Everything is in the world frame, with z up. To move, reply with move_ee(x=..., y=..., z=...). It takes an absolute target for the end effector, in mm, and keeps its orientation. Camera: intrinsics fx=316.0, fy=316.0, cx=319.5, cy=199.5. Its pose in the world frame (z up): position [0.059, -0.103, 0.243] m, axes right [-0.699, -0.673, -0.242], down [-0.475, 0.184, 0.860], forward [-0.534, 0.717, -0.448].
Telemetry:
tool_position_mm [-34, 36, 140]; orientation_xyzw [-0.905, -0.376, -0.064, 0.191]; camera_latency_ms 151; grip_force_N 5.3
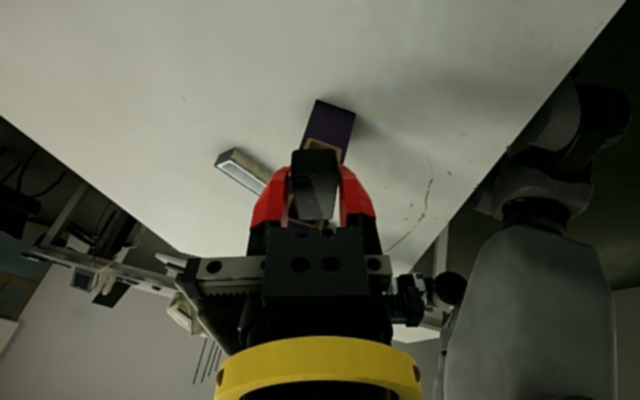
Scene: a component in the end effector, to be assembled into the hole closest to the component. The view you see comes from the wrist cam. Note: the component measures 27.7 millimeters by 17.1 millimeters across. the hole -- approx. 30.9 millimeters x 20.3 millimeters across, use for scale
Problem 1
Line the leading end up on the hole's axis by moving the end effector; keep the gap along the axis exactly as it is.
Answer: move_ee(x=-28, y=40, z=134)
